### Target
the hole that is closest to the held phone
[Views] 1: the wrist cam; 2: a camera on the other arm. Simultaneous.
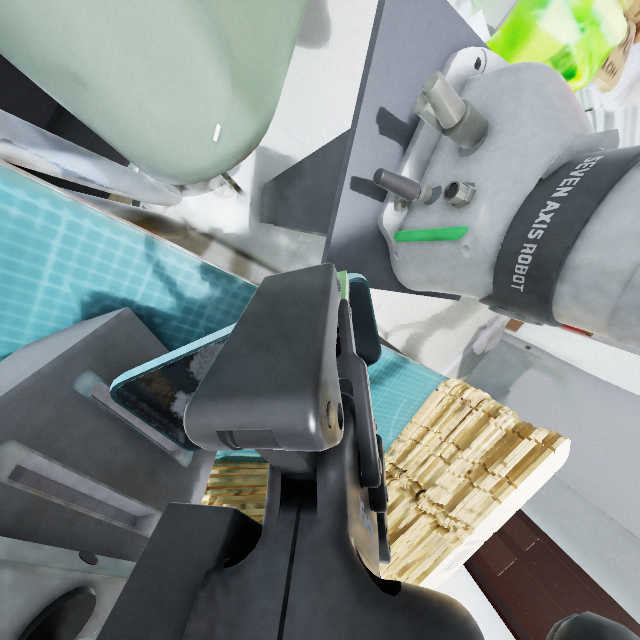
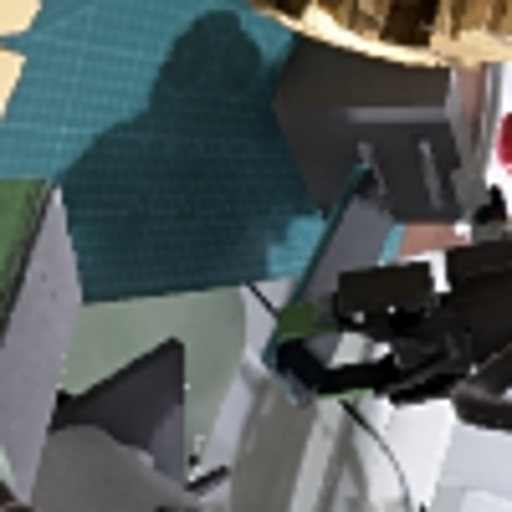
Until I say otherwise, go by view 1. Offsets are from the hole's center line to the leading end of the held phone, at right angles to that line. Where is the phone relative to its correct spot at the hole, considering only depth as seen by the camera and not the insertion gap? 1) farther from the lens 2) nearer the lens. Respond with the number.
2

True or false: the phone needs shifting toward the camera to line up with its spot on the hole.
False

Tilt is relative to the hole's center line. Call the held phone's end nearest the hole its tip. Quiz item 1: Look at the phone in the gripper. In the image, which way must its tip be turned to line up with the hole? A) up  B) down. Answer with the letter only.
A

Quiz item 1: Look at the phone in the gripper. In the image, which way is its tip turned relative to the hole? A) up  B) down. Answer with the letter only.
B

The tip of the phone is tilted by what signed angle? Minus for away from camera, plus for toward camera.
+9°

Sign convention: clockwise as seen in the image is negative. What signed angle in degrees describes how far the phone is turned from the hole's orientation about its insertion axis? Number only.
2

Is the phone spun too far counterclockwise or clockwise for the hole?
Counterclockwise
